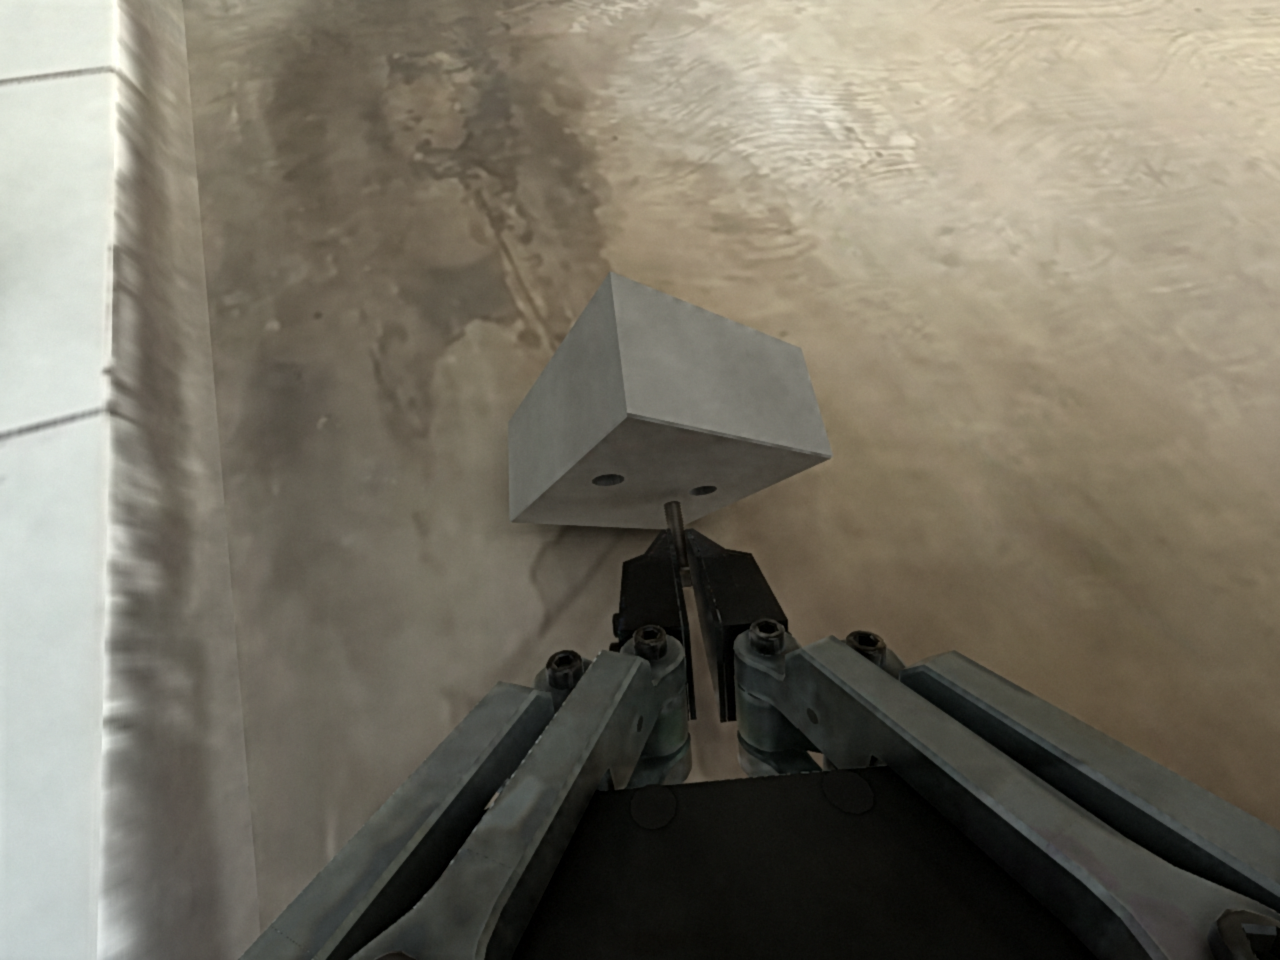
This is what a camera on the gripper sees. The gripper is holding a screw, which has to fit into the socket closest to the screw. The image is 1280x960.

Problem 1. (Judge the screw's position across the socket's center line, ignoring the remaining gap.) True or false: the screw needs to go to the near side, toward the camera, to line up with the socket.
False
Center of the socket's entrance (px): (702, 490)
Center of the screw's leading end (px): (672, 503)
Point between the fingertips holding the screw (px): (677, 535)
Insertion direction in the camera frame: [-0.12, -0.93, 0.35]
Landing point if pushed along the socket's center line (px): (670, 493)
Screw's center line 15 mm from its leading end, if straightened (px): (679, 550)
